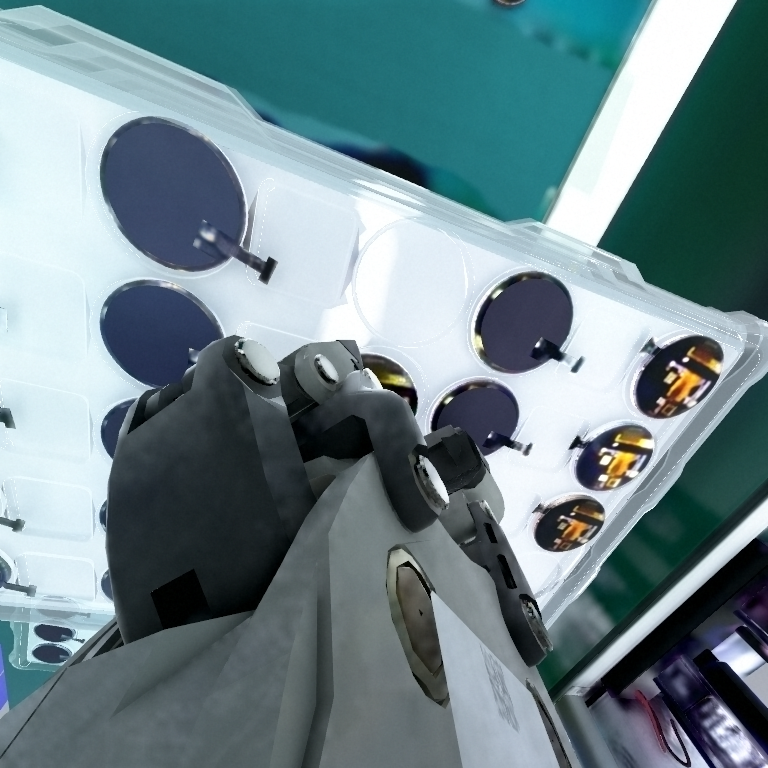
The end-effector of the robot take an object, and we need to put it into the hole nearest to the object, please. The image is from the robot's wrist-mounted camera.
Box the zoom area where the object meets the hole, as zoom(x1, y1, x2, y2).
zoom(220, 300, 450, 530)
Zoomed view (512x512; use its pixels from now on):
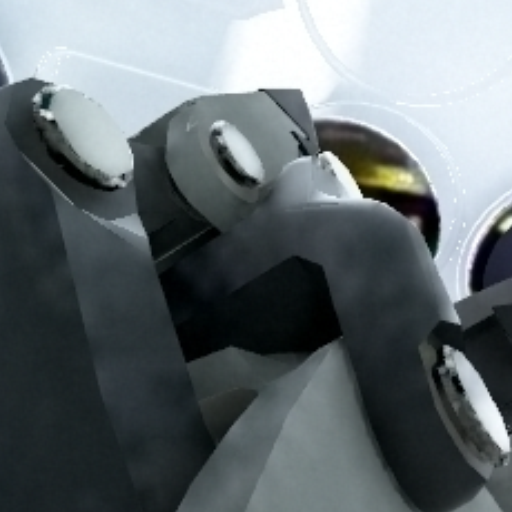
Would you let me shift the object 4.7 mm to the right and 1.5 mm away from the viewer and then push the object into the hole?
No. Tilt the object's rear end 5° to the right, pivoting on its leading end. Then make that move, and push it straight in.
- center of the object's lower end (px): (324, 225)
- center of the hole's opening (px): (346, 217)
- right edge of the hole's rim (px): (463, 203)
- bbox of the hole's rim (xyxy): [227, 103, 461, 316]
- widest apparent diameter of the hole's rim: 235 px
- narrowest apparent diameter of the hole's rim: 210 px
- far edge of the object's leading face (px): (337, 323)
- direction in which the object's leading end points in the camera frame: [-0.01, -0.37, 0.93]
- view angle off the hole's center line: 26°
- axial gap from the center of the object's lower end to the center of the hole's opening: 5.7 mm
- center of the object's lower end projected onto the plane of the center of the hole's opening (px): (323, 213)
